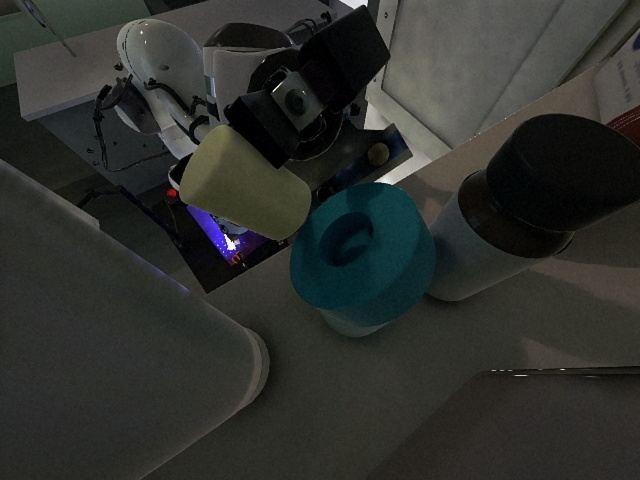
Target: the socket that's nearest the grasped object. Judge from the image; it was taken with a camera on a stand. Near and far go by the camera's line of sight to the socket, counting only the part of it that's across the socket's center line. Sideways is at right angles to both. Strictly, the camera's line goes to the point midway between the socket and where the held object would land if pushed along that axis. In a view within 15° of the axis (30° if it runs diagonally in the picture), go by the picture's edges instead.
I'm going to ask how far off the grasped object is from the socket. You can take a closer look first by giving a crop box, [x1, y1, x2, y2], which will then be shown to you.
[170, 60, 450, 340]
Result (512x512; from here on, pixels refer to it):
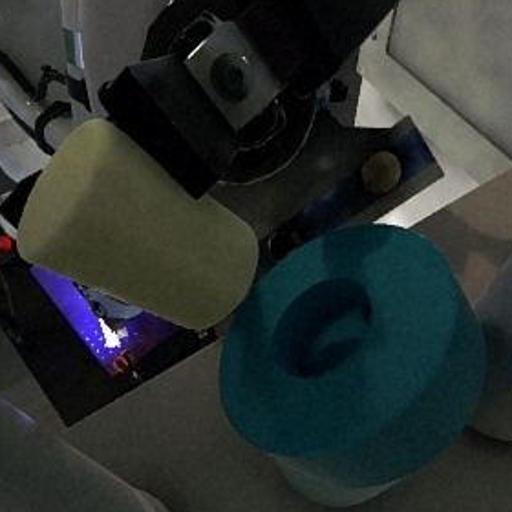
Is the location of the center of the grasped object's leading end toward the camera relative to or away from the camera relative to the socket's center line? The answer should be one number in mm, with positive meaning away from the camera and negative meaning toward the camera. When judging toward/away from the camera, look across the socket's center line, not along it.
4.9
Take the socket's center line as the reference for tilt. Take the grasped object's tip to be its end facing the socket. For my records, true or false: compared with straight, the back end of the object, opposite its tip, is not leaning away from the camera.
True
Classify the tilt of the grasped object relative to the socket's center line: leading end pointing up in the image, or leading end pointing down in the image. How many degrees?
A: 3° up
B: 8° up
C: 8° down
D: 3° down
B
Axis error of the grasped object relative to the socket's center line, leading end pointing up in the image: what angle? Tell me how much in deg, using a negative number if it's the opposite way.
8
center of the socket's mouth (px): (318, 325)
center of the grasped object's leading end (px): (216, 275)
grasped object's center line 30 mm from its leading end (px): (86, 196)
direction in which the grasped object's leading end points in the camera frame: [0.60, 0.34, 0.72]
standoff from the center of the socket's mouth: 26.8 mm
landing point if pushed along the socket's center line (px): (286, 339)
